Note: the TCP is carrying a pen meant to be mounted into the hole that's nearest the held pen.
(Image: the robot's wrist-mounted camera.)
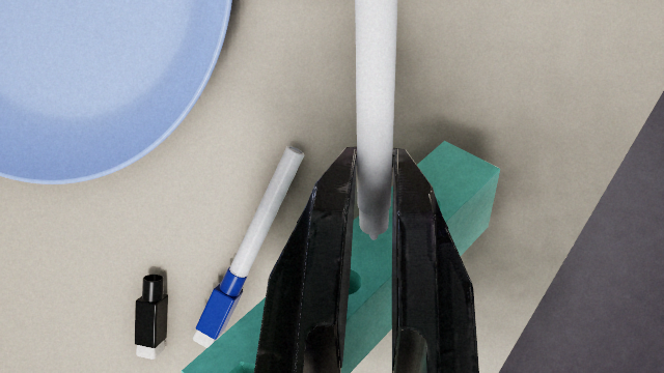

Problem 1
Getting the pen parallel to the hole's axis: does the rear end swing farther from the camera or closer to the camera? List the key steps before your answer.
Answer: If it were straight, the pen would be seen about 40° from end-on
It's seen about 43° from end-on
Its rear end leans 43 - 40 = 3° farther from the camera, so its leading end points closer to the camera
Answer: Closer
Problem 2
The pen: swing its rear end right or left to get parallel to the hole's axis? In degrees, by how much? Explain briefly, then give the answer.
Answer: Leading end at (373, 238)
50 mm back along its center line: (375, 88)
If it were straight, that would be at (374, 95)
The difference has a component of 1.5 px right
At about 4.47 px/mm, that's 1.5 / 4.47 = 0.3 mm
Its rear end leans asin(0.3 / 50) = 0° that way
Answer: 0°
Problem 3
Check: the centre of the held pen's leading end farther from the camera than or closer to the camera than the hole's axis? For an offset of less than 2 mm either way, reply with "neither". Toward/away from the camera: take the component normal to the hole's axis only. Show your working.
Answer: Leading end at (373, 238), hole at (345, 281)
Gap along the axis ≈ 20.6 mm
Pushed straight in, it lands at (373, 281)
Its miss has a component of 0.2 px closer to the camera
Scale that way ≈ 2.69 px/mm
Offset = 0.2 / 2.69 = 0.1 mm
Answer: neither
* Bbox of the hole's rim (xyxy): [329, 269, 361, 295]
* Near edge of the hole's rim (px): (345, 295)
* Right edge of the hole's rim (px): (361, 281)
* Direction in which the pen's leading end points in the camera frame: [0.04, 0.74, 0.67]
